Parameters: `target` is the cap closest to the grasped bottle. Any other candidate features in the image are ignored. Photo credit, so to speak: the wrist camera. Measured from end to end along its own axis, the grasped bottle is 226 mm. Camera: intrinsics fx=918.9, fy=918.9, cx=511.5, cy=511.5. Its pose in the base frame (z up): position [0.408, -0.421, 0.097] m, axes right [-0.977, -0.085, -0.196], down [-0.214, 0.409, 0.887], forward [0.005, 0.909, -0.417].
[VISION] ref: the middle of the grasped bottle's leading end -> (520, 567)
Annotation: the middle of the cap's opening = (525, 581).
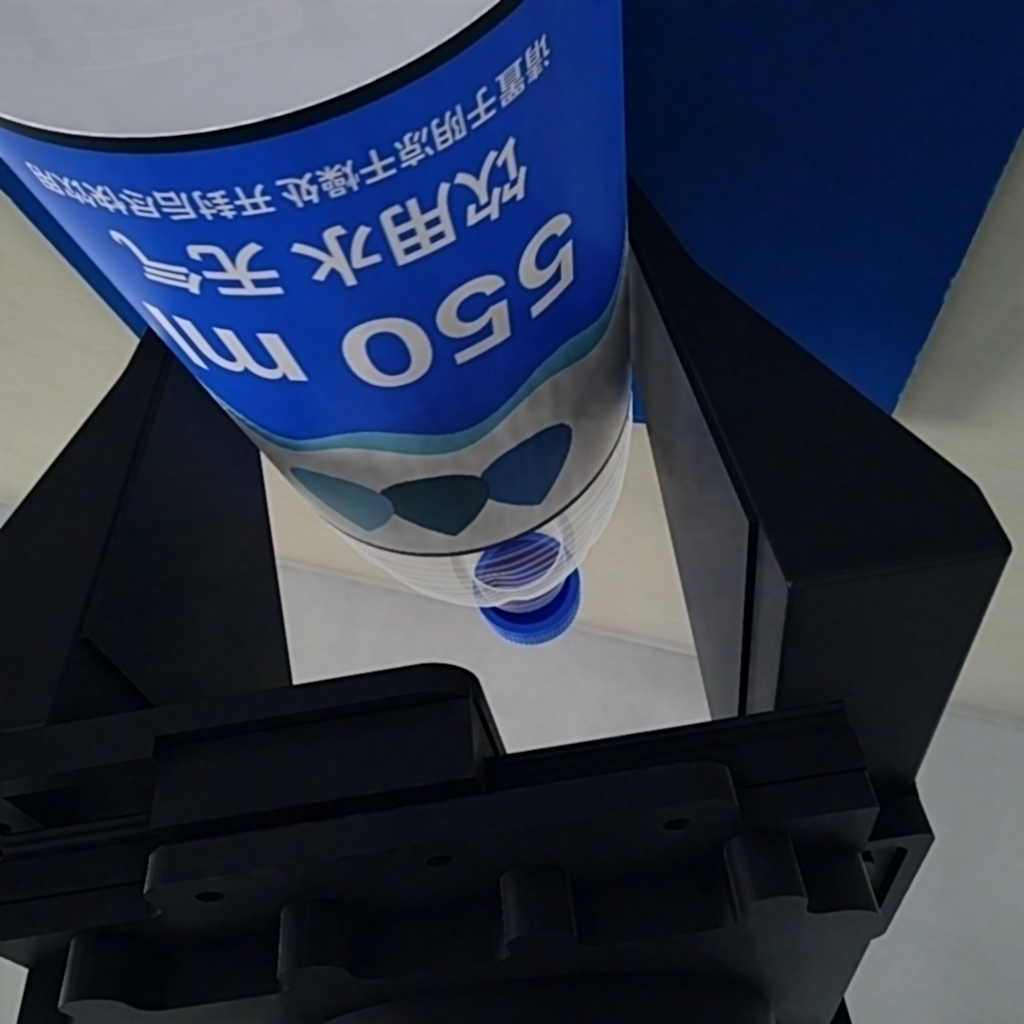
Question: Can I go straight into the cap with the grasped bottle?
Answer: Not yet. Move the grasped bottle 3 mm further from the camera. Then slide it straight in.
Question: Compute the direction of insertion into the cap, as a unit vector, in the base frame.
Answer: [-0.20, 0.98, -0.06]
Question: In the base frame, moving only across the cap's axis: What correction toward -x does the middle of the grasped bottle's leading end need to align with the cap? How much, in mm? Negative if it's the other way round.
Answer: -2
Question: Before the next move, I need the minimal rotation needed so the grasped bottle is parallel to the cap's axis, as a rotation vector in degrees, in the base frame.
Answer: [1, 0, -1]
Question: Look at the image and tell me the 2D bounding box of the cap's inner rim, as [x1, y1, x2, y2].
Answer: [481, 539, 569, 624]
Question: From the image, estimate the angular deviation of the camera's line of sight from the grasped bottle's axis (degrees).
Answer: 20.0 deg
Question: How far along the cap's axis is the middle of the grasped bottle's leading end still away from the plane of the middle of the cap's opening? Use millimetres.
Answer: 21 mm
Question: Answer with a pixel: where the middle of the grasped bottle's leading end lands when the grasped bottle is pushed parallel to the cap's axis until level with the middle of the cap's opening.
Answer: (528, 591)
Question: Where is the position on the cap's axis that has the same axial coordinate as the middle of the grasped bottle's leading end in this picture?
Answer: (516, 556)
